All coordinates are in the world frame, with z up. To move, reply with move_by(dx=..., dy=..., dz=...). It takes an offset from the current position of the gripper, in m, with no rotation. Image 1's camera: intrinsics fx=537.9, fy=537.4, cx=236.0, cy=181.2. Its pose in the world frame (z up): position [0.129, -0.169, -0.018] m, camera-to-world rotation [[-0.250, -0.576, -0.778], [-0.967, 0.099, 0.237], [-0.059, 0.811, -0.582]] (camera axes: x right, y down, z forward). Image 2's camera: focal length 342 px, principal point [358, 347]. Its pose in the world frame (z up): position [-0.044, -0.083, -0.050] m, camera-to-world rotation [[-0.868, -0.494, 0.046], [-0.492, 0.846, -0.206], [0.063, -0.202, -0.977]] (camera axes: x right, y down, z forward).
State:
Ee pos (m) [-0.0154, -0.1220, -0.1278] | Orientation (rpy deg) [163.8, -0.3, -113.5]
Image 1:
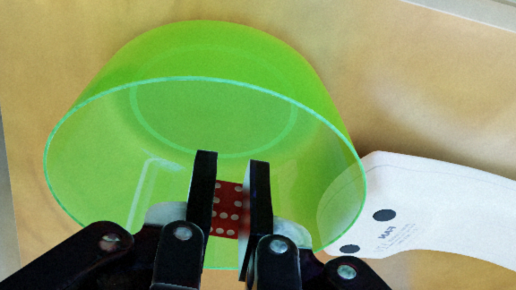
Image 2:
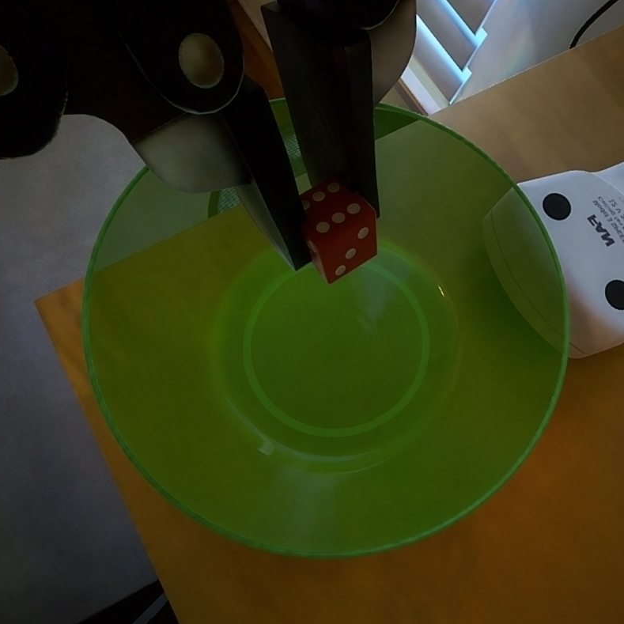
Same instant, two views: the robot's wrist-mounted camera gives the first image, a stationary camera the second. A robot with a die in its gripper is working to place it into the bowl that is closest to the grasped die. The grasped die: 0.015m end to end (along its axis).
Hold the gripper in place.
move_by(dx=0.0000, dy=0.0000, dz=0.0000)
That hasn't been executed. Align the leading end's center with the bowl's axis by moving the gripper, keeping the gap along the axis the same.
move_by(dx=-0.0042, dy=0.0085, dz=0.0000)
